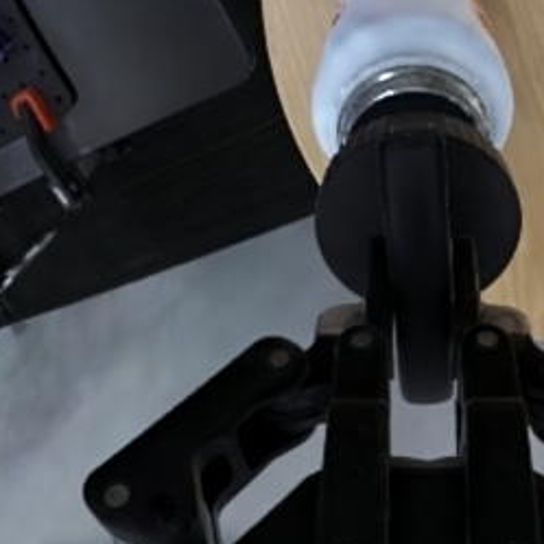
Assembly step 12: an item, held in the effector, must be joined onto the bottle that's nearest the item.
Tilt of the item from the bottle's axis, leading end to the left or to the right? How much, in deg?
0°

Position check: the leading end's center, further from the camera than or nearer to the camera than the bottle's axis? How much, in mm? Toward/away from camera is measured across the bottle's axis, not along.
1 mm further

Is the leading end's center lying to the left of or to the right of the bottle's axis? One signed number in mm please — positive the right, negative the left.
1

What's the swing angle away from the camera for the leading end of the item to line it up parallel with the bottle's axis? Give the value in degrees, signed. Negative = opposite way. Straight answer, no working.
-9

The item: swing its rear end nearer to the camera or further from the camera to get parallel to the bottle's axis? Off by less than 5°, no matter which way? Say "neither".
Further

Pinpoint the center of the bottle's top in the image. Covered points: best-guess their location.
(413, 153)

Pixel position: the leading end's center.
(417, 200)

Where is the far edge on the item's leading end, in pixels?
(420, 280)

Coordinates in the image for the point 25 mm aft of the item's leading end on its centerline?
(418, 235)

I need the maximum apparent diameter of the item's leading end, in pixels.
191

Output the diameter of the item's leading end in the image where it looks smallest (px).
169

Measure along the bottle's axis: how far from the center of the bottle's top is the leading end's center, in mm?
31 mm

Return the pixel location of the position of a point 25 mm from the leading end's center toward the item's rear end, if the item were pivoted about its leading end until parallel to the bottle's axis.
(419, 244)

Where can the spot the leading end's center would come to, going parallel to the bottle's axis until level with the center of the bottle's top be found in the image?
(415, 155)

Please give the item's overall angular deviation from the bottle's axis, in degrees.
9
